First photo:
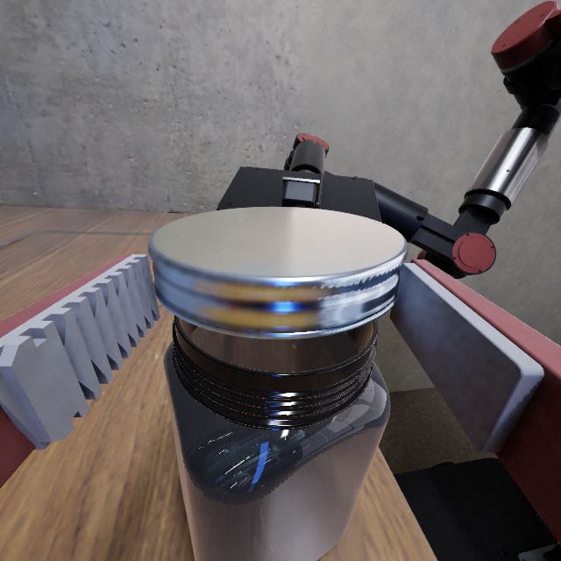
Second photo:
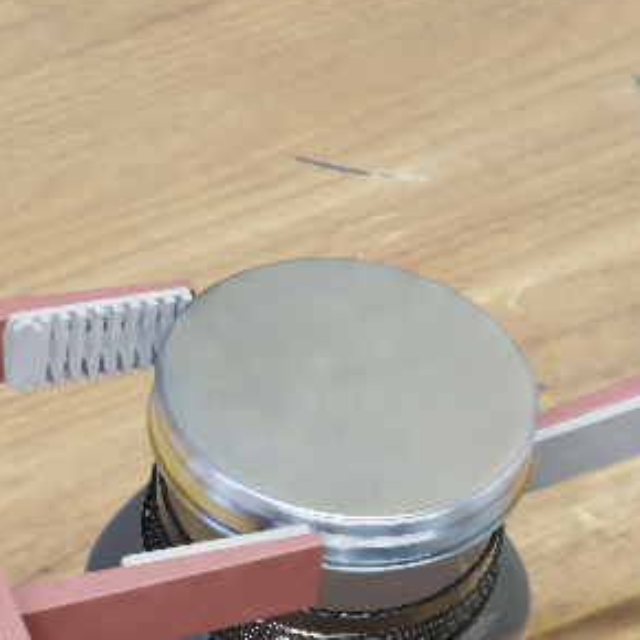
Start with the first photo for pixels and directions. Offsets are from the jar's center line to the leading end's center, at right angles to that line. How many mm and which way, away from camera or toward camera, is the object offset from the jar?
1 mm toward the camera.
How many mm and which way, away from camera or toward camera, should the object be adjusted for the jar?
1 mm away from the camera.
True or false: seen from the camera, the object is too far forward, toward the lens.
True
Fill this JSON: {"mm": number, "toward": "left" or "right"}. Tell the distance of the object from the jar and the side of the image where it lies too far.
{"mm": 1, "toward": "left"}
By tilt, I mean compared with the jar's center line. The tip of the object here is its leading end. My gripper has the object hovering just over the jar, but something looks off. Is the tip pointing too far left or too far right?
Too far right.
